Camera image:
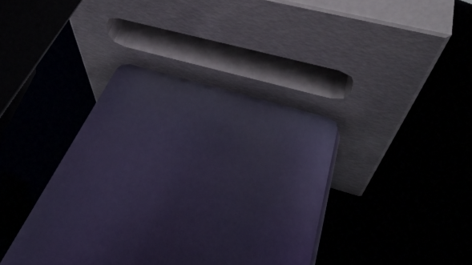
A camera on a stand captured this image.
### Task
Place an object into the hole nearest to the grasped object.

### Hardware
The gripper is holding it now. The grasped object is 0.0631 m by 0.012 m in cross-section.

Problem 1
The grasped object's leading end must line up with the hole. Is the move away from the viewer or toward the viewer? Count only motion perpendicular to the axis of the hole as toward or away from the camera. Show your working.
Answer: Leading end at [224, 97], hole at [222, 57]
Gap along the axis ≈ 0.9 mm
Pushed straight in, it lands at [224, 94]
Its miss has a component of 34.6 px away from the viewer
Scale that way ≈ 1.94 px/mm
Offset = 34.6 / 1.94 = 17.8 mm
Answer: toward
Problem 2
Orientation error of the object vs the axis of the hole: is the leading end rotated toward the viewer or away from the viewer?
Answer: away
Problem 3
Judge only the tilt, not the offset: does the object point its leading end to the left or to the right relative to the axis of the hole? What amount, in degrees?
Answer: 3° right
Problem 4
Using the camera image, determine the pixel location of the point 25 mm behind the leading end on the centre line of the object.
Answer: [195, 169]
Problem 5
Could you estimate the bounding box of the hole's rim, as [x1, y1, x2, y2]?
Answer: [103, 14, 357, 102]
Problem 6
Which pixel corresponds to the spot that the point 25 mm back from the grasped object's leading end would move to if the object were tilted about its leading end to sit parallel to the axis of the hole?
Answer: [197, 179]
